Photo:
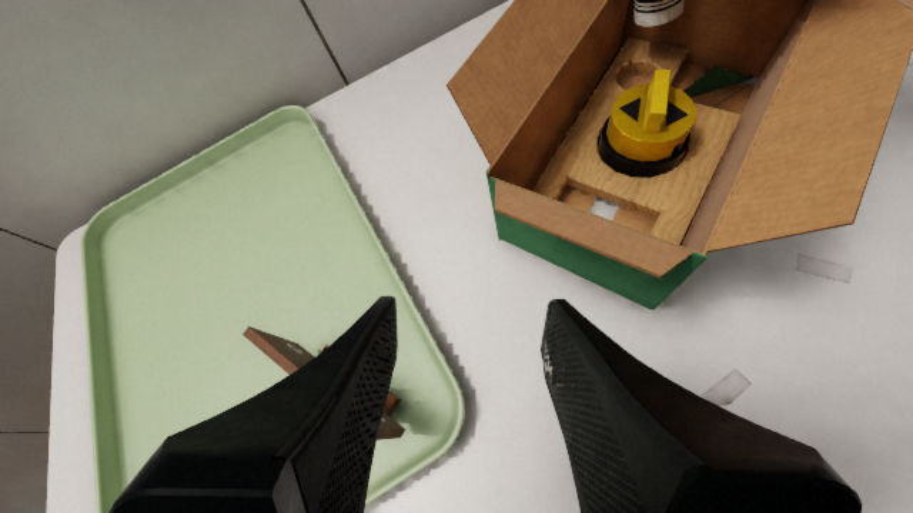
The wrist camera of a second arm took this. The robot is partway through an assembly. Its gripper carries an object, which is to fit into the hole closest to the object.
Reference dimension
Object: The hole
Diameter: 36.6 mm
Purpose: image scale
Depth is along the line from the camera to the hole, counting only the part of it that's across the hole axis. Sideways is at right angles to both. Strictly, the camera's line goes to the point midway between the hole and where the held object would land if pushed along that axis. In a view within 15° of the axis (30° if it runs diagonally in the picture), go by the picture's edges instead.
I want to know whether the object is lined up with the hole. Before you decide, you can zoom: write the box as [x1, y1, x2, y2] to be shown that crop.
[580, 0, 750, 170]
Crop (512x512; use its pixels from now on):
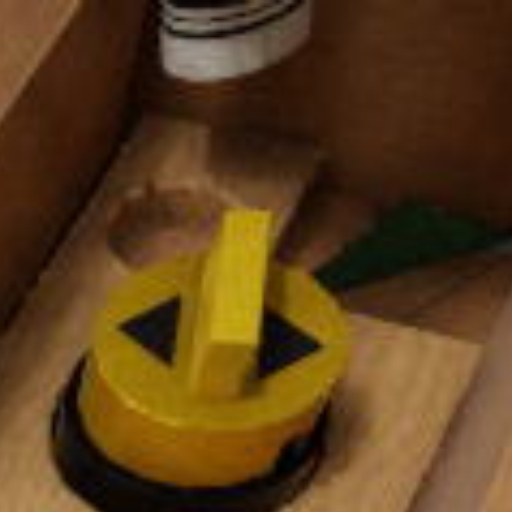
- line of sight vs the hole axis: 50°
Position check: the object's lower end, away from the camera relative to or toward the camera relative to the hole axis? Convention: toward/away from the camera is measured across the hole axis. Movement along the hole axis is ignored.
away
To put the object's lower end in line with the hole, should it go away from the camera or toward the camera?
toward
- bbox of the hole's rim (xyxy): [103, 180, 249, 278]
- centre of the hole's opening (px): (175, 228)
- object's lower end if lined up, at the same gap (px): (216, 93)
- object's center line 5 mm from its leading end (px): (234, 24)
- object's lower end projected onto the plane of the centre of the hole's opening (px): (192, 183)
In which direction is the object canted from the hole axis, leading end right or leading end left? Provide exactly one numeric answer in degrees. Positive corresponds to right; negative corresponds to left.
14
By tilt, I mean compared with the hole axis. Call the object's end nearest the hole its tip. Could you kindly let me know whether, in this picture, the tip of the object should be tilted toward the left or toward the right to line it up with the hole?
The tip should be tilted toward the left.
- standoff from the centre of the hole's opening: 41.3 mm
